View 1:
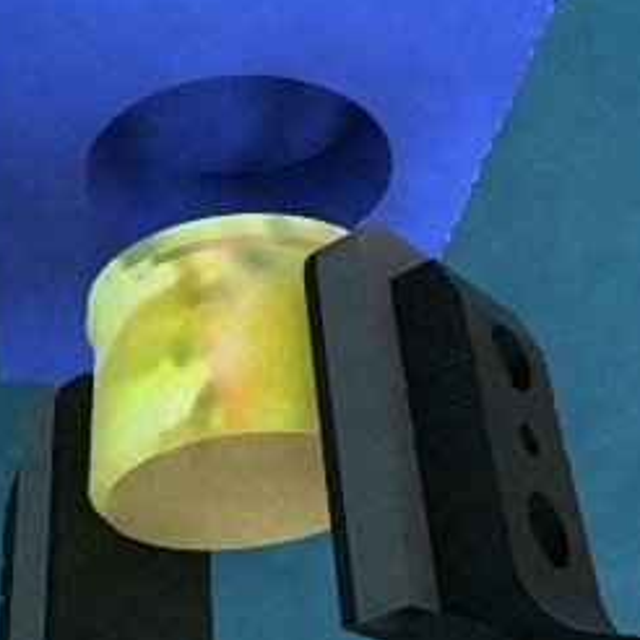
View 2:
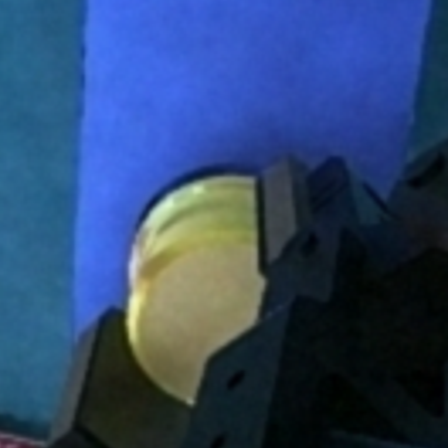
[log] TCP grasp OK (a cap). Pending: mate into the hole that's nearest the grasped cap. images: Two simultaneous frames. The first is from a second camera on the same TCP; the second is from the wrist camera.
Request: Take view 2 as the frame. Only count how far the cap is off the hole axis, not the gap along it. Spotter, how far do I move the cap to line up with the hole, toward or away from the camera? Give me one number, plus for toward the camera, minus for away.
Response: -4 mm

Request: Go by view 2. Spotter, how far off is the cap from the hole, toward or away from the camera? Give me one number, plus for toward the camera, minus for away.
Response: +4 mm
